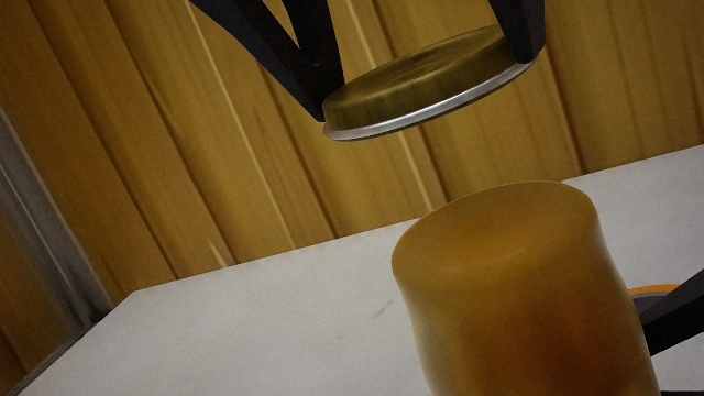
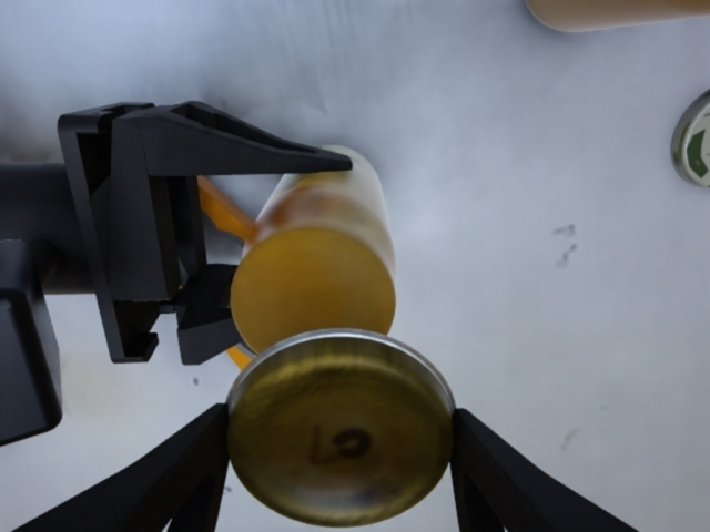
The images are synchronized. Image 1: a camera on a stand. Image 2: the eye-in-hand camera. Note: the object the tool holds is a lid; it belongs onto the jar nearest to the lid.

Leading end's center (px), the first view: [429, 96]
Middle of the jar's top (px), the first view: [483, 219]
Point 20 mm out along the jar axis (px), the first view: [458, 146]
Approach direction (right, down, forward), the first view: [0.36, 0.89, 0.27]
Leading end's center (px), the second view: [340, 423]
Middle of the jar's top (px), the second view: [312, 312]
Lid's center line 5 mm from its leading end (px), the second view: [340, 437]
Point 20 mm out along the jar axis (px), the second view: [305, 350]
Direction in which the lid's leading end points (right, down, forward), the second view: [-0.01, -0.39, 0.92]
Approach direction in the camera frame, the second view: [0.00, -0.41, 0.91]
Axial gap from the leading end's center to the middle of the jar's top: 31 mm
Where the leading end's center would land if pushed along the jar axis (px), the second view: [343, 353]
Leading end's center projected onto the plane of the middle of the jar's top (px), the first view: [466, 200]

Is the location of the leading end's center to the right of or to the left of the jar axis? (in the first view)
Left

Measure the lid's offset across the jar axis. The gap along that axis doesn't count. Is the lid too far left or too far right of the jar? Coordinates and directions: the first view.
left

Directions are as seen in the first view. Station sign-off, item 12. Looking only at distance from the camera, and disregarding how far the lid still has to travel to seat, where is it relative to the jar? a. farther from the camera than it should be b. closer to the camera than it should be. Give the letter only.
a

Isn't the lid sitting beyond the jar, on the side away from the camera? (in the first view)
Yes

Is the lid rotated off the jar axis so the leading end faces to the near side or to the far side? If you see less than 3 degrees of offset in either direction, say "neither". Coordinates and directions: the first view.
neither

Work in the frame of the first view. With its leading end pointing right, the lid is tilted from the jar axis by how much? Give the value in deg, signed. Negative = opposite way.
1

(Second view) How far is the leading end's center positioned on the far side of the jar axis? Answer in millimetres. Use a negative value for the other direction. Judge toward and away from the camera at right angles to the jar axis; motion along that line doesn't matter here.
14

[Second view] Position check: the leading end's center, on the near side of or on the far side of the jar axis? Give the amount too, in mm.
14 mm to the far side
